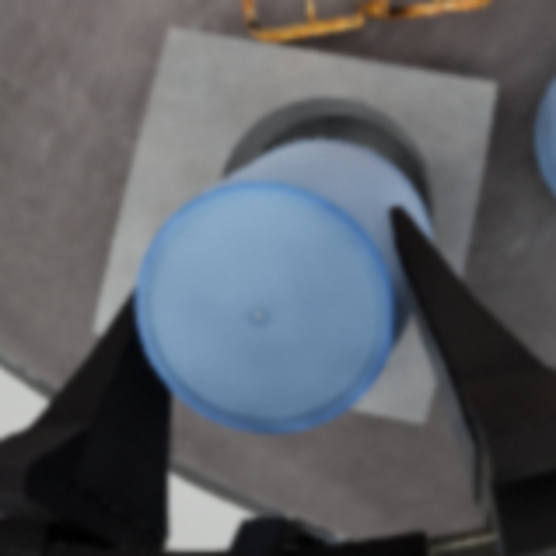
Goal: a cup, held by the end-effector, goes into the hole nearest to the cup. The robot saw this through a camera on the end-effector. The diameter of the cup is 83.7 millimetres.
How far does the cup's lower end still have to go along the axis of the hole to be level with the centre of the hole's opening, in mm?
Unclear when looking along the axis: roughly 0 to 15 mm. A side view would help.

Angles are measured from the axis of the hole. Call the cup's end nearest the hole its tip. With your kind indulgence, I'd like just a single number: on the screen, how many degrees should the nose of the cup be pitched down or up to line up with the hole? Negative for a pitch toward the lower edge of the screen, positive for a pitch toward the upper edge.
-5.5°

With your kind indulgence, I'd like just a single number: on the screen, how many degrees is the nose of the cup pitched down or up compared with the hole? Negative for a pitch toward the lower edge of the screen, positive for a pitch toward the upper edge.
+5.5°

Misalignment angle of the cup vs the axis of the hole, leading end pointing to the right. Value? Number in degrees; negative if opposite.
-0.3
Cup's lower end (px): (319,249)
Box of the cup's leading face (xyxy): [212, 139, 432, 355]
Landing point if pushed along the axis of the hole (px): (322,249)
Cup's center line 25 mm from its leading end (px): (311,259)

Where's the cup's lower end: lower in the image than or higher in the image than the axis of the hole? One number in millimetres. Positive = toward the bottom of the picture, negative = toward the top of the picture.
17.6

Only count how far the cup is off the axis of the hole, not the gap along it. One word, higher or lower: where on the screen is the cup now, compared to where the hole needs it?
lower
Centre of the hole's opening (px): (323,204)
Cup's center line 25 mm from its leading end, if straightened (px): (310,252)
